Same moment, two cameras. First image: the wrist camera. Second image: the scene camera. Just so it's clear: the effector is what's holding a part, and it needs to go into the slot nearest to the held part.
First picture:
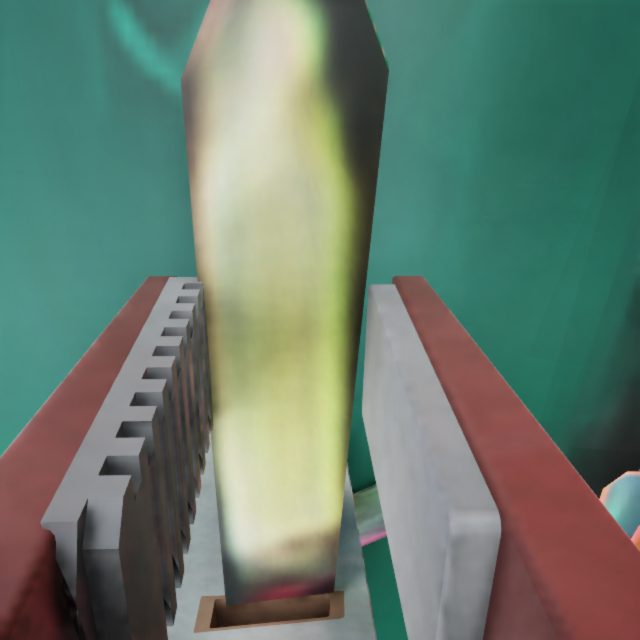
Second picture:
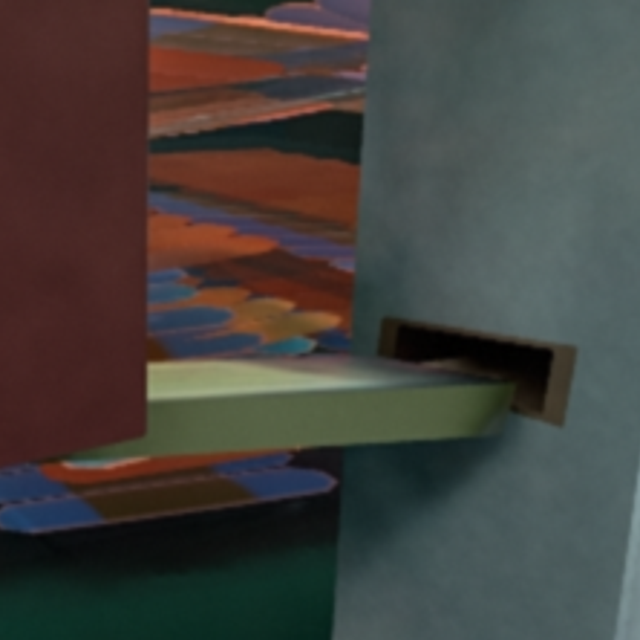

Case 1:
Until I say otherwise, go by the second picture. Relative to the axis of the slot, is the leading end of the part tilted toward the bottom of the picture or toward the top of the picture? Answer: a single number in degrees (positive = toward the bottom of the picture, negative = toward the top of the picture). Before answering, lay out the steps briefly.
Leading end at [438, 387]
20 mm back along its center line: [255, 395]
If it were straight, that would be at [253, 418]
The difference has a component of 22.2 px toward the top of the picture
At about 12.01 px/mm, that's 22.2 / 12.01 = 1.8 mm
Its rear end leans asin(1.8 / 20) = 5° that way, so its leading end points toward the bottom of the picture
So: 5
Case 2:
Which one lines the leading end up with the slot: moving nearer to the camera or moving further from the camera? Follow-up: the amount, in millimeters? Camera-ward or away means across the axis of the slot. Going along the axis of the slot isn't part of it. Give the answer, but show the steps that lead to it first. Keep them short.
The second picture: leading end at [438, 387], slot at [466, 359]
The first picture: leading end at [281, 590], slot at [271, 610]
Let g be the gap along the axis, d the offset away from the second picture's camera, and s the offset downward in the second picture
s ≈ 2.0 mm
In the second picture it looks 2.7 mm out along the axis: 0.74 g + 0.67 d - 0.01 s = 2.7
In the first picture it looks 1.7 mm across the axis (right is positive): 0.96 d - 0.29 s = 1.7
Solving: g = 1.5 mm, d = 2.4 mm
So: Nearer, 2.4 mm
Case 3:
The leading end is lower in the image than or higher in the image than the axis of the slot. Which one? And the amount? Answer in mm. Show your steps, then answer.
Leading end at [438, 387], slot at [466, 359]
Gap along the axis ≈ 1.5 mm
Pushed straight in, it lands at [451, 385]
Its miss has a component of 22.7 px toward the bottom of the picture
Scale that way ≈ 11.26 px/mm
Offset = 22.7 / 11.26 = 2.0 mm
So: Lower, 2.0 mm
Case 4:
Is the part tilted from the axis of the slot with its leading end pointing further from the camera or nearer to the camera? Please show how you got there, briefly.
If it were straight, the part would be seen about 49° from end-on
It's seen about 48° from end-on
Its rear end leans 49 - 48 = 1° nearer to the camera, so its leading end points further from the camera
So: Further
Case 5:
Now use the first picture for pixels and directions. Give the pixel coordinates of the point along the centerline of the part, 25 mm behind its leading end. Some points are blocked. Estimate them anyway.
[280, 484]
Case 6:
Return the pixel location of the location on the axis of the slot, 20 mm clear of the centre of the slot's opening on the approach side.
[270, 519]
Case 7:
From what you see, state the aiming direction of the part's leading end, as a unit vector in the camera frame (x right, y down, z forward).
[-0.03, 0.85, 0.53]
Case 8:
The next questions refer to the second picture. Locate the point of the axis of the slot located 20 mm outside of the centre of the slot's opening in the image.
[280, 389]
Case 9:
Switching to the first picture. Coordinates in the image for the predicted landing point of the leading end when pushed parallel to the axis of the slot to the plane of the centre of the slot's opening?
[281, 596]
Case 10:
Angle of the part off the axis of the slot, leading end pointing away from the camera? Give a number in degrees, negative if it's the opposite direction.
6
